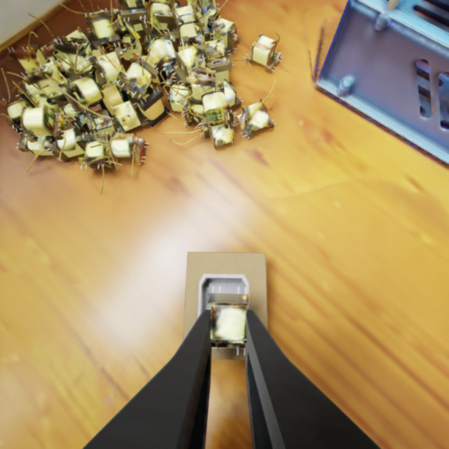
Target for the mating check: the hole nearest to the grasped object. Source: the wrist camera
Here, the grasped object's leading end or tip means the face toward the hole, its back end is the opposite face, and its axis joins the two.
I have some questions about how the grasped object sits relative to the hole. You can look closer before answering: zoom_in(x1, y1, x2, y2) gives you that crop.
zoom_in(150, 210, 320, 380)
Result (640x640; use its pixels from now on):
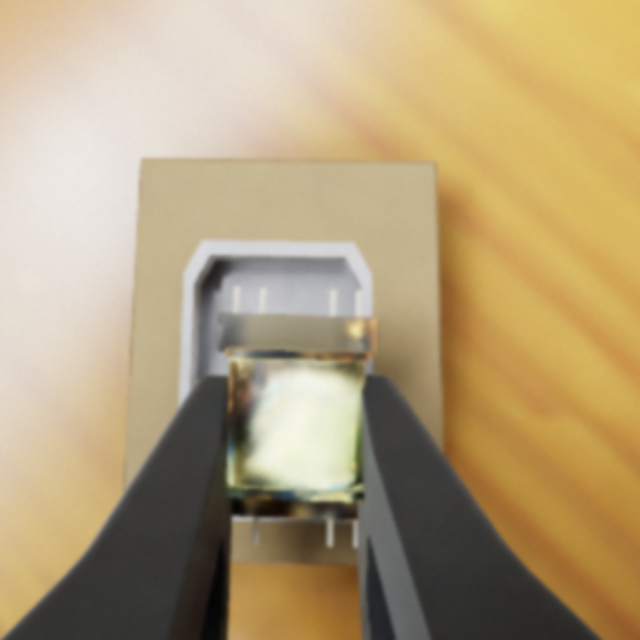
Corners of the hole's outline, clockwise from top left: (195, 254), (361, 257), (362, 506), (185, 503)
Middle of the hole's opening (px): (276, 376)

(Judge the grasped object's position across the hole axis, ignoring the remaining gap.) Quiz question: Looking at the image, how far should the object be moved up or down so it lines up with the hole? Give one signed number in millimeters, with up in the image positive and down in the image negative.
+3 mm

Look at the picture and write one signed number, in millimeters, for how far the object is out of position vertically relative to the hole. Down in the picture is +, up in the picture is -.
+3 mm
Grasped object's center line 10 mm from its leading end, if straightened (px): (294, 417)
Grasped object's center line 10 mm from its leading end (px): (295, 420)
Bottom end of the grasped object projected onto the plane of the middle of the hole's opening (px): (296, 400)

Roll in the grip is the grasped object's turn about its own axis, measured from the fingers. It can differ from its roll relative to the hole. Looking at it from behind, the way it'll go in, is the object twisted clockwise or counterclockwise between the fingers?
clockwise

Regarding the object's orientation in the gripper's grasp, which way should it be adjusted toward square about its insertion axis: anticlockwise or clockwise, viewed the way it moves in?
Anticlockwise
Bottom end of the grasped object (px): (295, 411)
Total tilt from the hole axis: 1°
